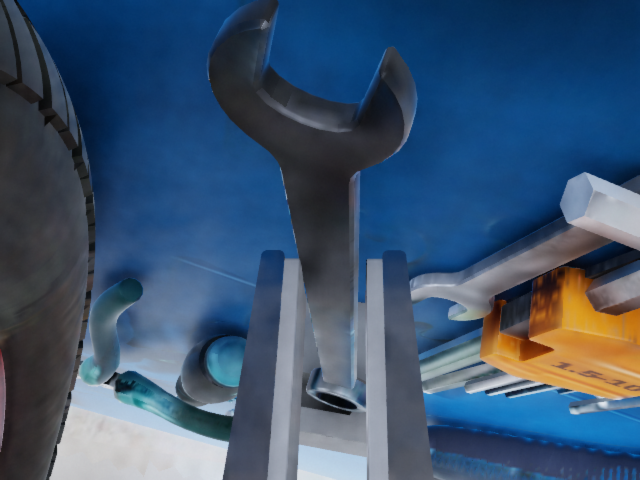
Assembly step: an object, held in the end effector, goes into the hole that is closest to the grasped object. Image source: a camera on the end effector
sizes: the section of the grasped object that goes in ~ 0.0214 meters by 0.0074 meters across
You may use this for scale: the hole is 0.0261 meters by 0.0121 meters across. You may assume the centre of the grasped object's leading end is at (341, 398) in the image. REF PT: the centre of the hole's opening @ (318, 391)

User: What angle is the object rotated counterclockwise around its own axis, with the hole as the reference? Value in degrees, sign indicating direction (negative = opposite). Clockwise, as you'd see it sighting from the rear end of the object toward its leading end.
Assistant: -6.4

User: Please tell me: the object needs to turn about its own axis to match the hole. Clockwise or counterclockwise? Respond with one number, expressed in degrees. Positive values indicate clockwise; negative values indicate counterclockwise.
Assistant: -6.4

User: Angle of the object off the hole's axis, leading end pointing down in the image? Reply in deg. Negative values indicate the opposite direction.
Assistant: +0.2

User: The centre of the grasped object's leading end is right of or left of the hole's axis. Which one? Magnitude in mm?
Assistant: Right, 8.3 mm

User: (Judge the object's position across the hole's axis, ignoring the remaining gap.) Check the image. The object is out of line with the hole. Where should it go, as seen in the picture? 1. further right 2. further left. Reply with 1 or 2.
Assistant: 2

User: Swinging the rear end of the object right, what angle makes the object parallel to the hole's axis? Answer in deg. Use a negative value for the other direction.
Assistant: -0.9

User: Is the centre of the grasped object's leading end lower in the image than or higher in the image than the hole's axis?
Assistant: Lower

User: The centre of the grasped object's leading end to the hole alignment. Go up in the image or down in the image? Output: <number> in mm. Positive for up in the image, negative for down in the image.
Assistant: +3.4

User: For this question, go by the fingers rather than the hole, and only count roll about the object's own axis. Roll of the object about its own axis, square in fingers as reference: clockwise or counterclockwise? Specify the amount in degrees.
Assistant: Clockwise, 15.8°

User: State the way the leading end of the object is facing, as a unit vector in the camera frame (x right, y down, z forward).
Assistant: [0.06, 0.46, 0.89]

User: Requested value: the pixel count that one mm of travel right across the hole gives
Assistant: 2.8

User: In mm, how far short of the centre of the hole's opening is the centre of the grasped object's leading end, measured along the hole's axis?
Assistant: Can't tell exactly from nearly end-on: about 0 to 18 mm. A side view would settle it.

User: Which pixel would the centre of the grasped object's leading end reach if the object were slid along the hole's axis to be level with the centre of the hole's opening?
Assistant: (341, 401)
